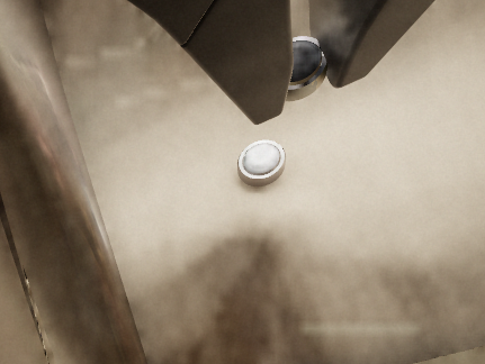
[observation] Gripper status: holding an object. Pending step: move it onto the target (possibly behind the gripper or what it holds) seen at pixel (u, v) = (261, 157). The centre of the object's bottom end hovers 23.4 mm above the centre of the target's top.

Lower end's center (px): (294, 75)
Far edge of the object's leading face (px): (296, 48)
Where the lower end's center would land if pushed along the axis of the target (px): (285, 158)

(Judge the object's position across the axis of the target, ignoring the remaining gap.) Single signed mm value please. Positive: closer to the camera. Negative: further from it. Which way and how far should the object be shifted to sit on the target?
-0.7

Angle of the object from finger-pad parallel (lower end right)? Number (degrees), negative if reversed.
-0.1

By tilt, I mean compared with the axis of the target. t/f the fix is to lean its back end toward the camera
false
